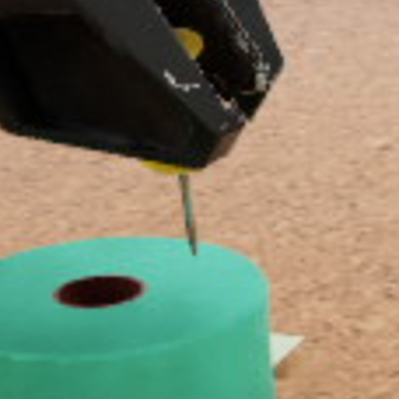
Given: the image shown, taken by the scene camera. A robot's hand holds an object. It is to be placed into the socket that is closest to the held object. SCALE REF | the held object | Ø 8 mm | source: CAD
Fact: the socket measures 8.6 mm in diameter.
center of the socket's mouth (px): (99, 291)
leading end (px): (194, 256)
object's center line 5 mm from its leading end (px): (188, 213)
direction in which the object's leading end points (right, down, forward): [0.14, 0.86, 0.49]
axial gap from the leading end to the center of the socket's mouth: 3.4 mm
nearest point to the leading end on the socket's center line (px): (96, 259)
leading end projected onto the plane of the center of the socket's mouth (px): (197, 288)
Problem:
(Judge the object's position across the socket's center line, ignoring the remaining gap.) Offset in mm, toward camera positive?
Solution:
1.7 mm
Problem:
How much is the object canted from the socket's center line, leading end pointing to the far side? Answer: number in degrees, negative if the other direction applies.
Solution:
+10
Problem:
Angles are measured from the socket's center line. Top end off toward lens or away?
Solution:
toward
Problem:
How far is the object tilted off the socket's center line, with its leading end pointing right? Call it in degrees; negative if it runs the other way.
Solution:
+3
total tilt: 10 degrees
